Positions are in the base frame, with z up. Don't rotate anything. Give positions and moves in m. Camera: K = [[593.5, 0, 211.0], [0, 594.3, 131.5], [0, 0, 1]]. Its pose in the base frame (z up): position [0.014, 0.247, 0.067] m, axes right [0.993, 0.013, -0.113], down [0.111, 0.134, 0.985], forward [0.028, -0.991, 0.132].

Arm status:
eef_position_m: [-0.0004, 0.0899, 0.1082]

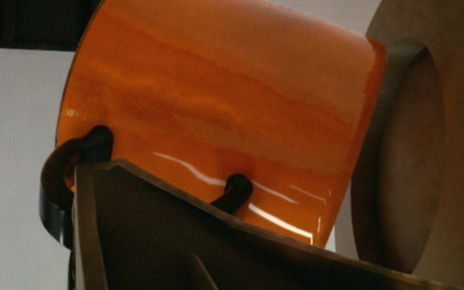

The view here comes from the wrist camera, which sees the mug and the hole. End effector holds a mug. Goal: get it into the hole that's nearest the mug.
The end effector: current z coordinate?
0.1082 m
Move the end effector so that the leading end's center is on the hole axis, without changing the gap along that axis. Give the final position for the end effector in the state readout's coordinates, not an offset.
[-0.0005, 0.0850, 0.1071]
